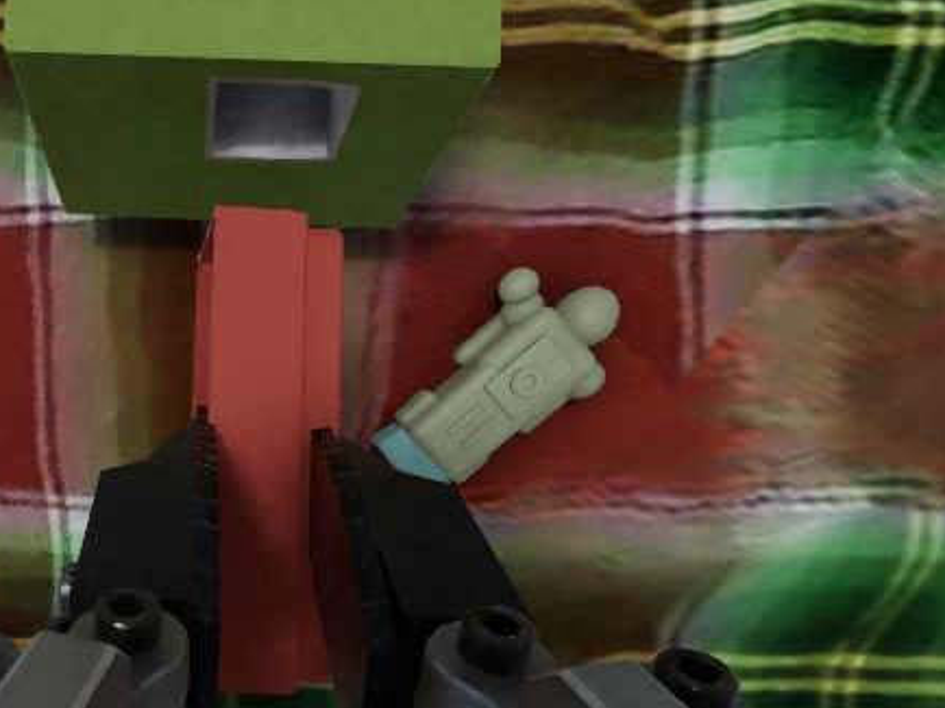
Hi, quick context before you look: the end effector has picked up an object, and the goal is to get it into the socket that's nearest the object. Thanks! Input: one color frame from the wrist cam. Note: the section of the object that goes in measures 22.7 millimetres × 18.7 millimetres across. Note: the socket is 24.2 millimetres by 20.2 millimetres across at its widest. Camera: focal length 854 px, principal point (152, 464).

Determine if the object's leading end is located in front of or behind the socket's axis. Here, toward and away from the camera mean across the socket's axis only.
in front

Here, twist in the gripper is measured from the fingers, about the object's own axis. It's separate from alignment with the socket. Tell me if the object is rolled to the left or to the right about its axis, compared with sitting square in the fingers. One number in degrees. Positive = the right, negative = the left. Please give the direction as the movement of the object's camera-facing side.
6

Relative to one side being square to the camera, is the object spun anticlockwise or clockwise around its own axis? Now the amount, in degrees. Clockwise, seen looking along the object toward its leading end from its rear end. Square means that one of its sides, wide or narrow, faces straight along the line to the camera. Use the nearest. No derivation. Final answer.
clockwise, 10°

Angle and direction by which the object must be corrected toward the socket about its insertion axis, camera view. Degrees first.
6° counterclockwise

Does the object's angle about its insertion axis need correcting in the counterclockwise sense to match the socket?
Yes.

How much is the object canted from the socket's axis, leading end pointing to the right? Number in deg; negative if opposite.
-1

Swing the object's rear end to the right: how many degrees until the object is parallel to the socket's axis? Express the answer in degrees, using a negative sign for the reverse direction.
-1
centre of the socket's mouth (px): (276, 124)
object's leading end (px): (266, 239)
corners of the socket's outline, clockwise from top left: (216, 82), (352, 86), (326, 160), (212, 155)
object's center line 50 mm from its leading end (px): (256, 565)
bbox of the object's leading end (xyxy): [199, 206, 340, 264]
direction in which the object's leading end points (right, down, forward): [0.04, -0.99, 0.10]
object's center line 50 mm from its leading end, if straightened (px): (249, 565)
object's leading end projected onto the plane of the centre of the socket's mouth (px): (273, 106)
